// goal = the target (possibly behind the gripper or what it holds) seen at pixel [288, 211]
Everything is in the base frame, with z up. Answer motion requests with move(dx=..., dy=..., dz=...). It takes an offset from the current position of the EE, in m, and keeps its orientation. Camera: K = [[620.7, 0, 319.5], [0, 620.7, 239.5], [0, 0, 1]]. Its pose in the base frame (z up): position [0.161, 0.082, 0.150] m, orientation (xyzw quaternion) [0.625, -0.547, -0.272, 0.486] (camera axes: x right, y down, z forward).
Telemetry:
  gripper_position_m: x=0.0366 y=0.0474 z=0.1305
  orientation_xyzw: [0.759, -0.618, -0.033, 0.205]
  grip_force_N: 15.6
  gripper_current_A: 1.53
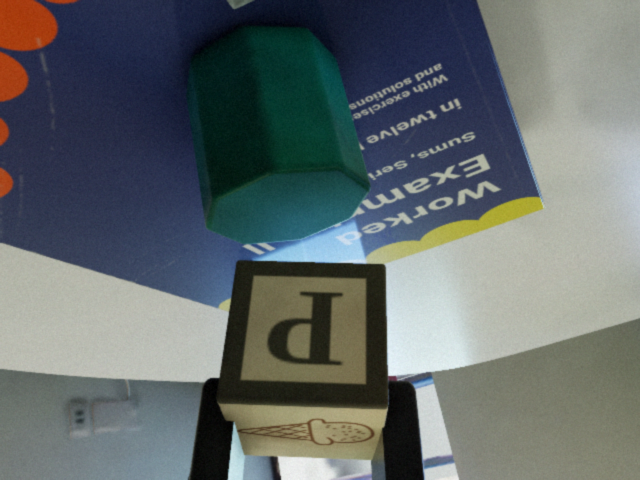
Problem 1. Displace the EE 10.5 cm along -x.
move(dx=-0.1050, dy=0.0000, dz=0.0000)
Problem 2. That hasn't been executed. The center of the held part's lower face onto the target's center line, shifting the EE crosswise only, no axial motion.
move(dx=-0.0086, dy=-0.0012, dz=0.0000)
